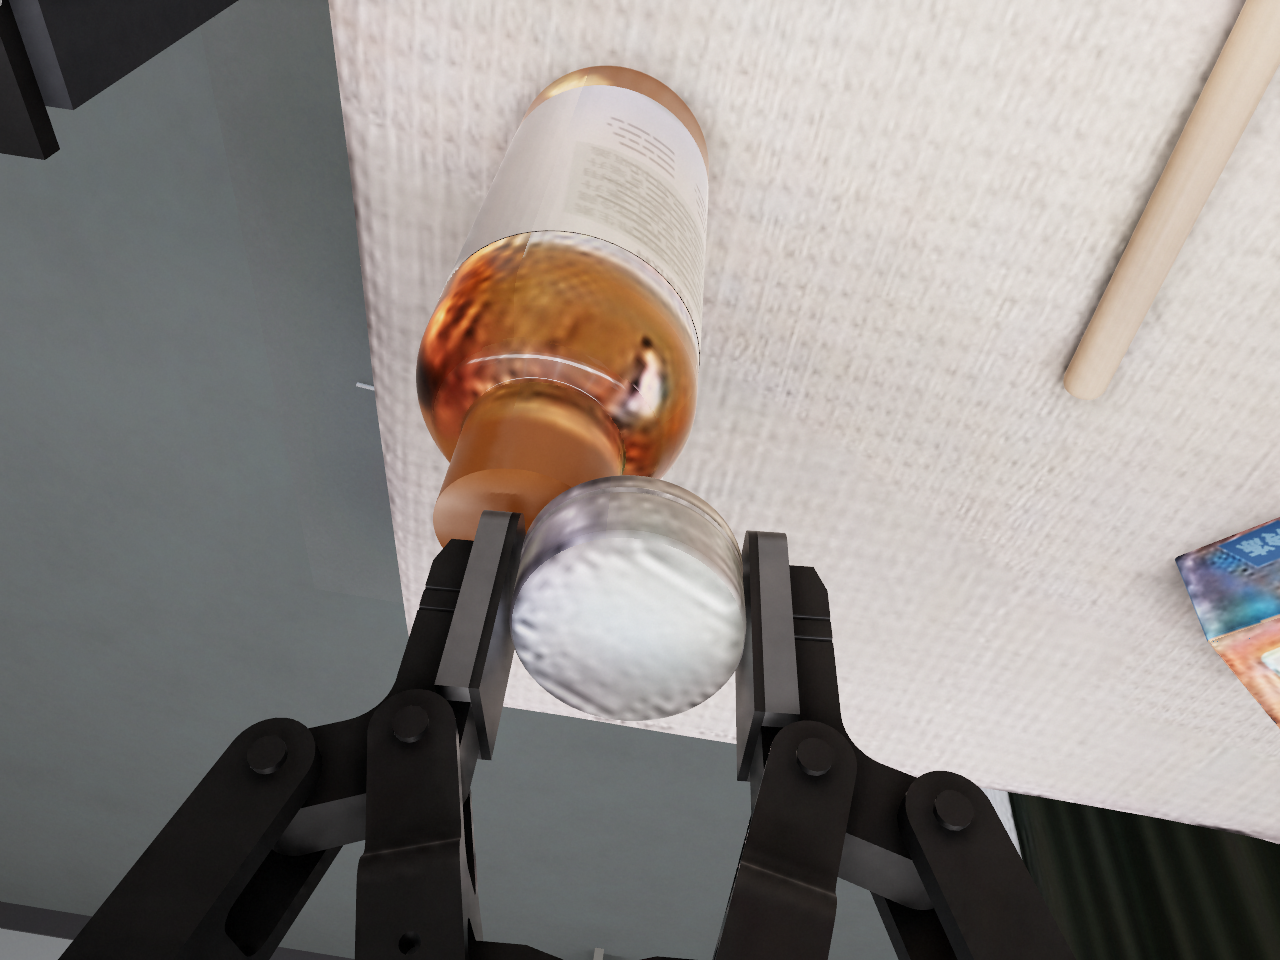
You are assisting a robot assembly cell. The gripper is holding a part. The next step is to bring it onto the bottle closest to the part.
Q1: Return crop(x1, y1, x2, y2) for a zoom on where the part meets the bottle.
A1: crop(240, 230, 940, 930)
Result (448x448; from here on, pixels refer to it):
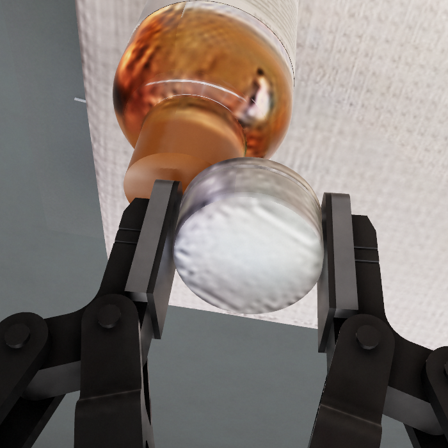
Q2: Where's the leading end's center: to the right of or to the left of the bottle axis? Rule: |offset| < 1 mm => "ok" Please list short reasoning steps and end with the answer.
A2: Leading end at (250, 218), bottle at (180, 195)
Gap along the axis ≈ 5.1 mm
Pushed straight on, it lands at (252, 205)
Its miss has a component of 72.5 px to the right
Scale that way ≈ 3.41 px/mm
Offset = 72.5 / 3.41 = 21.3 mm
=> right
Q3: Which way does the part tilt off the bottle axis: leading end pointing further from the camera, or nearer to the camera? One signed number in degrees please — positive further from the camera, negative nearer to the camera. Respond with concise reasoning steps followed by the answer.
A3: Leading end at (250, 218)
10 mm back along its center line: (247, 239)
If it were straight, that would be at (246, 245)
The difference has a component of 5.5 px nearer to the camera
At about 2.31 px/mm, that's 5.5 / 2.31 = 2.4 mm
Its tail end leans asin(2.4 / 10) = 14° that way, so its leading end points further from the camera
=> 14
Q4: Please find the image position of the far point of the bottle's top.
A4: (174, 231)
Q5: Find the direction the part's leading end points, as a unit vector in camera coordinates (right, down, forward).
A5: [0.06, -0.49, 0.87]
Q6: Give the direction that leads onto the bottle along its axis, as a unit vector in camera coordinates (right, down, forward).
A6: [0.11, -0.68, 0.73]
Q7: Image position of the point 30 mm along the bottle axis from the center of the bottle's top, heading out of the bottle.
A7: (156, 279)
